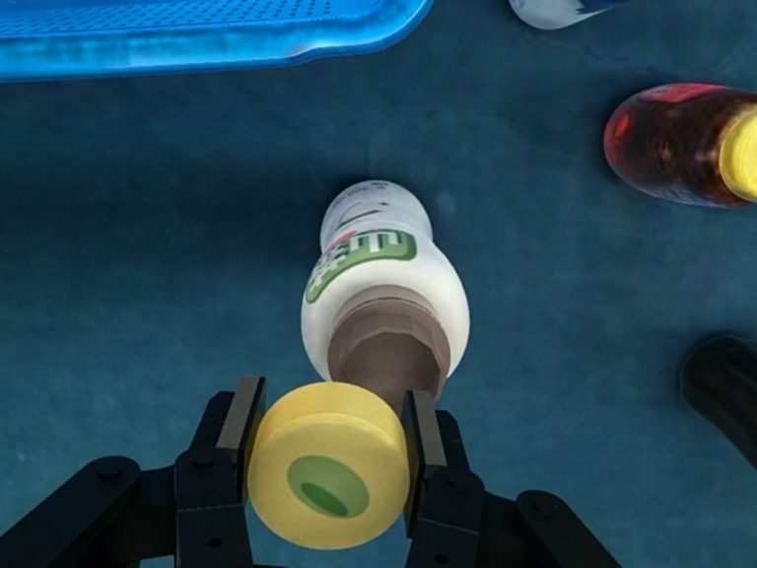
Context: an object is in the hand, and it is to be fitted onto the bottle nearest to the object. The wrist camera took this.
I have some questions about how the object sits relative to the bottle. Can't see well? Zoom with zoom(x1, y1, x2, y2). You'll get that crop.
zoom(140, 148, 560, 568)
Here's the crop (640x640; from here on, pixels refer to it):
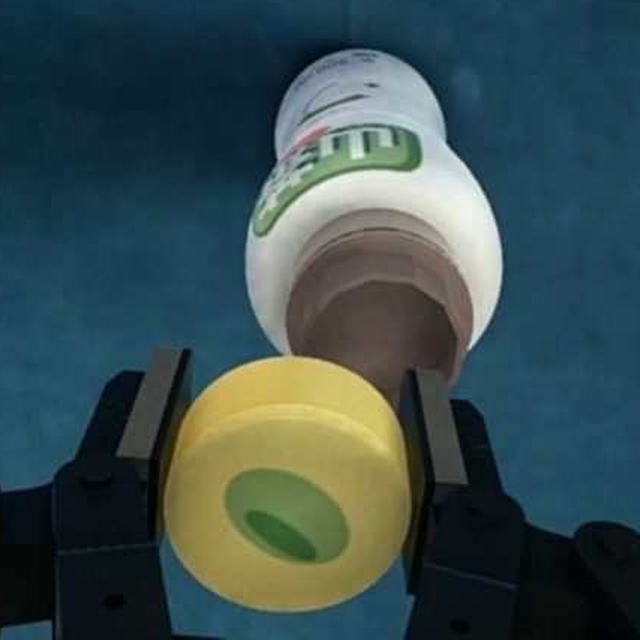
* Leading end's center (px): (291, 453)
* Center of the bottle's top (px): (382, 350)
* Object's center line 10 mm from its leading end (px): (289, 487)
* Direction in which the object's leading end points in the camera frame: [-0.03, -0.36, 0.93]
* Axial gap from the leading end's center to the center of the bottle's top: 34.5 mm
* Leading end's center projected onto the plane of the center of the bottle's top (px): (298, 369)
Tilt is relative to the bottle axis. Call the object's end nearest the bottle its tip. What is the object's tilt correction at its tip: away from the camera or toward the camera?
The tip needs 4° away from the camera.
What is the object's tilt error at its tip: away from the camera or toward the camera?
The tip is off by 4° toward the camera.
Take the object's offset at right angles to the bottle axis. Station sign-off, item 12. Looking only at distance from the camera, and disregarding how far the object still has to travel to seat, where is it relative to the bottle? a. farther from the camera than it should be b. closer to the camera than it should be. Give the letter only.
a
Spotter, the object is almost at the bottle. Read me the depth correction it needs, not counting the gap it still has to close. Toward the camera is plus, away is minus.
+3.9 mm
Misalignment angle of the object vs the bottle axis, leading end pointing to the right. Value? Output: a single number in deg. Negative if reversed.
0
